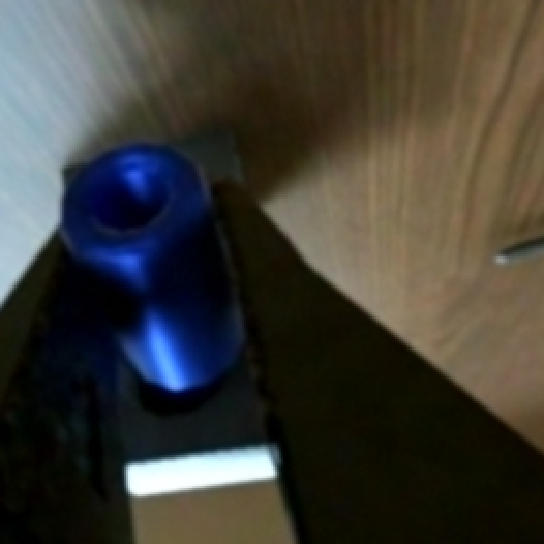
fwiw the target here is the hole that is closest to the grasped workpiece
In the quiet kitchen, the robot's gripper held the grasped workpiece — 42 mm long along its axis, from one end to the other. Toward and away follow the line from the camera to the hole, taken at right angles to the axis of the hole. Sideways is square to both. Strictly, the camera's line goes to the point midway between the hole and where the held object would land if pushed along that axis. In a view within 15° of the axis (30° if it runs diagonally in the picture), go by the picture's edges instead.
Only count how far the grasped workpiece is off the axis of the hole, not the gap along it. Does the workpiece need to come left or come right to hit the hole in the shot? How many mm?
Left, 4 mm
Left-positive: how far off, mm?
-4 mm
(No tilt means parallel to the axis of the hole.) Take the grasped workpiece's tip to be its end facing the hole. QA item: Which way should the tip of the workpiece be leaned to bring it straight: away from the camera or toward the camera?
The tip should be leaned 13.6° away from the camera.
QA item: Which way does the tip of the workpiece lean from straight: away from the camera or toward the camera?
The tip leans 13.6° toward the camera.
